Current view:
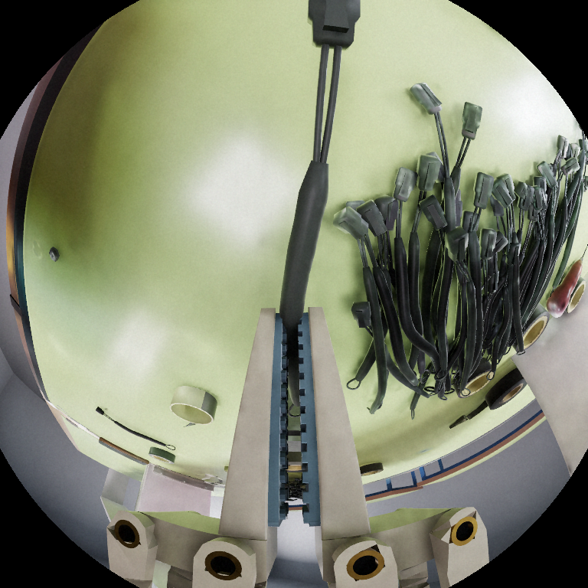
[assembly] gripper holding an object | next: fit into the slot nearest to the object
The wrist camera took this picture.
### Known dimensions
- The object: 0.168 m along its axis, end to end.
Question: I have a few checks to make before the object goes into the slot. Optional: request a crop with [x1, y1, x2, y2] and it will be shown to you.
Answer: [250, 350, 350, 450]
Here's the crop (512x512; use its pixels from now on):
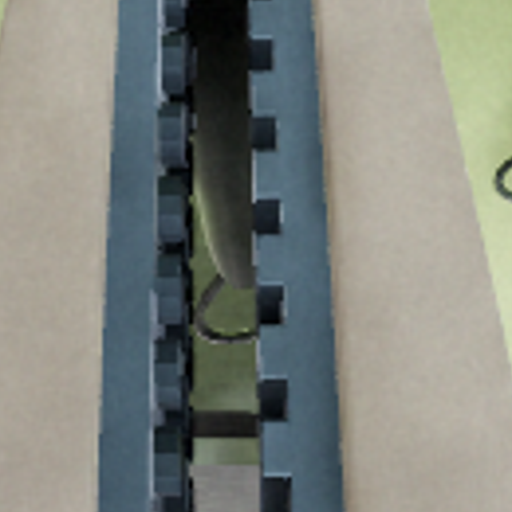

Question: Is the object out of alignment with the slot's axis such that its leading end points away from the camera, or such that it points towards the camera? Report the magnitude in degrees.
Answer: Away, 6°

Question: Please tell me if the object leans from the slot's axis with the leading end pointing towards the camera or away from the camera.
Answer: Away

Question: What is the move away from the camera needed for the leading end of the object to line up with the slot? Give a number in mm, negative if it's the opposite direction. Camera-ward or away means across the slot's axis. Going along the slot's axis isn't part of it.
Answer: -6.1

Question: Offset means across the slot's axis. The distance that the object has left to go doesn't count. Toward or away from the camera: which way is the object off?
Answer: Away from the camera

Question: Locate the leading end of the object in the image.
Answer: (230, 340)

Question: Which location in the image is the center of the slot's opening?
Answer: (222, 424)

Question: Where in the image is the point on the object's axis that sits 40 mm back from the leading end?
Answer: (243, 193)

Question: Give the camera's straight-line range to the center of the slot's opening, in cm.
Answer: 15.1 cm

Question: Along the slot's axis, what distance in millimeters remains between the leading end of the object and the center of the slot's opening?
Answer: 12.8 mm

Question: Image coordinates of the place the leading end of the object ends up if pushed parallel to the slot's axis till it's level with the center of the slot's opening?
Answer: (226, 381)

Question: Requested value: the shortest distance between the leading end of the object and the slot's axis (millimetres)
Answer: 6.1 mm
